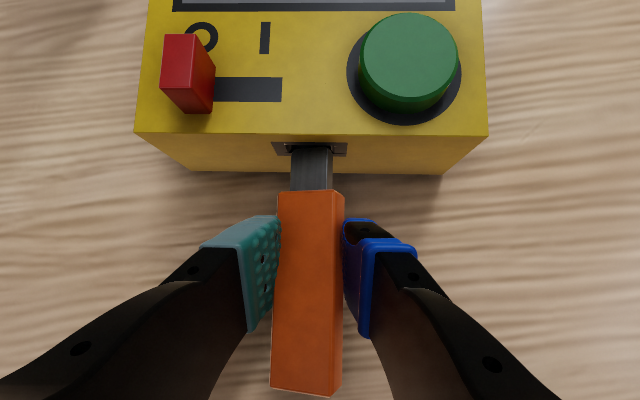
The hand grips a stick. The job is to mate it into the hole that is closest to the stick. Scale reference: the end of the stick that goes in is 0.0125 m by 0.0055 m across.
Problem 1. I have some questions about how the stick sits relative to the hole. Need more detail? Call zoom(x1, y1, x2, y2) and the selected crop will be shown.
zoom(220, 100, 420, 300)
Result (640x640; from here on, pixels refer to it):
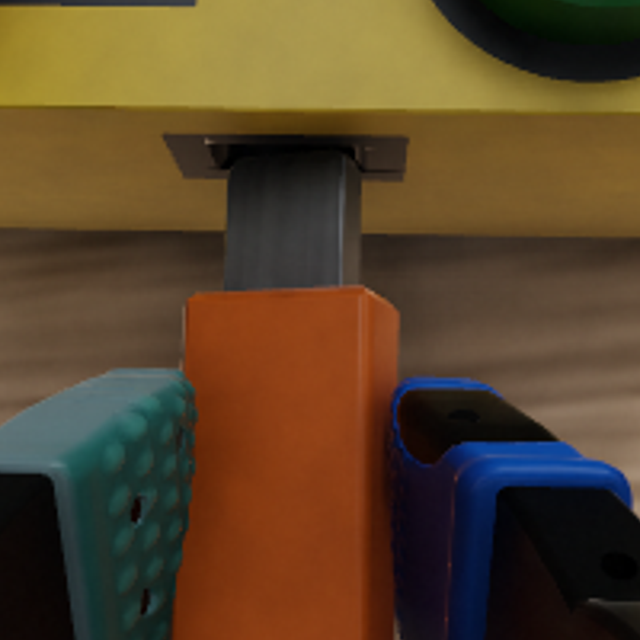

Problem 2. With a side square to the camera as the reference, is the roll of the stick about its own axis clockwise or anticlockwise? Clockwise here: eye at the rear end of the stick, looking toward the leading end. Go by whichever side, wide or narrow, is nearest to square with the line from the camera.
anticlockwise

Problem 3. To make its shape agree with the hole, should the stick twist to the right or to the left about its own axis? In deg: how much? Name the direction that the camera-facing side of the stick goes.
right, 18.6 deg

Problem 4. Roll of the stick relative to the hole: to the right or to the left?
left

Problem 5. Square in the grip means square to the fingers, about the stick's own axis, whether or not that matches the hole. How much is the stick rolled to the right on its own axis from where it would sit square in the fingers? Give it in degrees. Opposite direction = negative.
-18.3

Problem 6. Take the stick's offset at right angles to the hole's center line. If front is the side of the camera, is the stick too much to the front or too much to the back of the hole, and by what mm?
Too much to the front, 2 mm.

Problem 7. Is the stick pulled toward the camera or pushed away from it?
pulled

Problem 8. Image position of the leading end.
(295, 158)

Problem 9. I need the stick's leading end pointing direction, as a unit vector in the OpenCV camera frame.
[0.02, -0.99, 0.16]

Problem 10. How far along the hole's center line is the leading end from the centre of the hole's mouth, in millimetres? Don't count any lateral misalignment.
1 mm

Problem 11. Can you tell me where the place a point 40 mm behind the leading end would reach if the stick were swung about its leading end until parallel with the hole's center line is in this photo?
(283, 565)

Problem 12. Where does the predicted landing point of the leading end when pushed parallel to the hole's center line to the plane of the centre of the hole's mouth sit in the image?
(295, 151)

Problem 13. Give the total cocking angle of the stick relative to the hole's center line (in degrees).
0.7 deg

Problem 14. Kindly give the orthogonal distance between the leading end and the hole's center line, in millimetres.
3 mm
